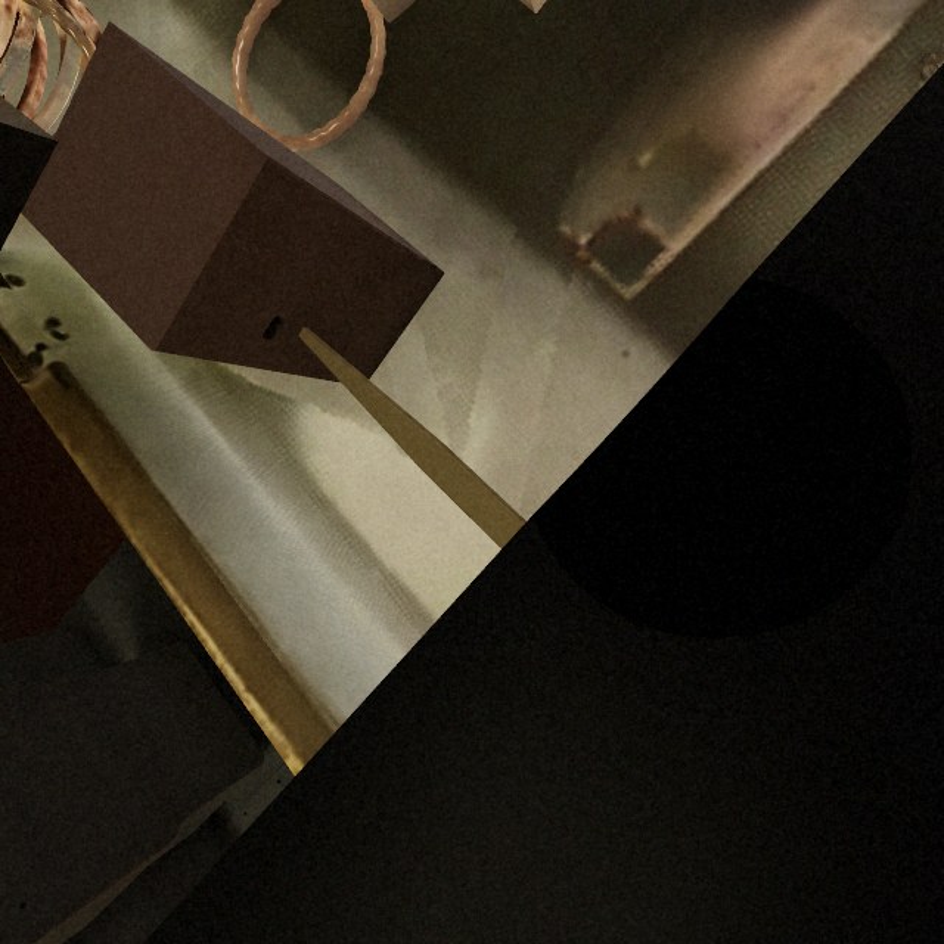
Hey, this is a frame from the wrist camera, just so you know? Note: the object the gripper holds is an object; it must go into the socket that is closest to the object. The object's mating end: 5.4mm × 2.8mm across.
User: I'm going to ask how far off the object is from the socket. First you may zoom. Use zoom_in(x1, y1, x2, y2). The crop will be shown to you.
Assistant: zoom_in(220, 290, 420, 490)
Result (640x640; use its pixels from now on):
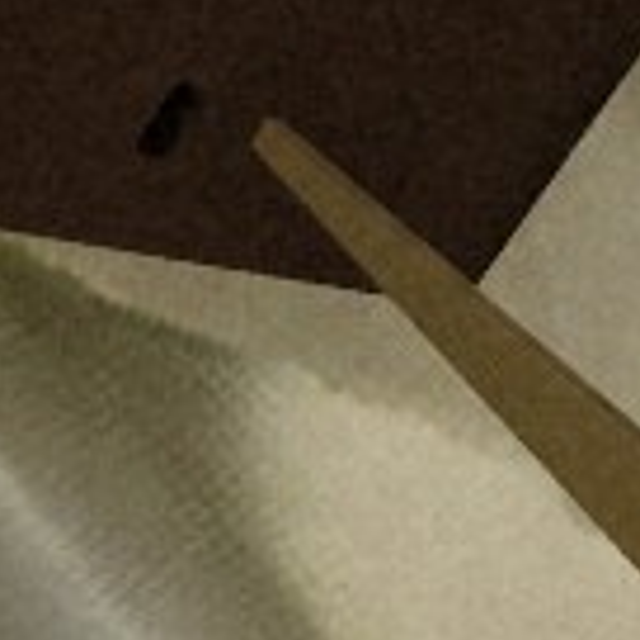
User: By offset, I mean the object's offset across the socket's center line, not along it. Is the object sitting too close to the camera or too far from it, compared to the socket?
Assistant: Too close
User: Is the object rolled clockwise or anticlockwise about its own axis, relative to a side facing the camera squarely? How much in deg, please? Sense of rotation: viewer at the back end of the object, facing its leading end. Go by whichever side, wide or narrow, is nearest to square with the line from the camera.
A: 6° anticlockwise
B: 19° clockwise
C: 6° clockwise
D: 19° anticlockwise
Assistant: D
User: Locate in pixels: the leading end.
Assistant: (266, 133)
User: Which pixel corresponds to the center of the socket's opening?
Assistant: (171, 120)
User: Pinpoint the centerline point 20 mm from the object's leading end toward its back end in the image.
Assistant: (455, 316)
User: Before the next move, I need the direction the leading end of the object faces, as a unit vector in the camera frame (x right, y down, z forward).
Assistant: [-0.71, -0.67, 0.23]
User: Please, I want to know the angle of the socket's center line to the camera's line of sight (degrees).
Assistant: 54°
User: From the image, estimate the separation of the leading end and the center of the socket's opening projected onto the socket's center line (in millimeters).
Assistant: 8.4 mm
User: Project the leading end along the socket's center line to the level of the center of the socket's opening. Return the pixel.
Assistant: (191, 61)
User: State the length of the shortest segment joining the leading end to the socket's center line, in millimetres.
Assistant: 5.1 mm
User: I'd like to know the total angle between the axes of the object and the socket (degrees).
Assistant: 1°
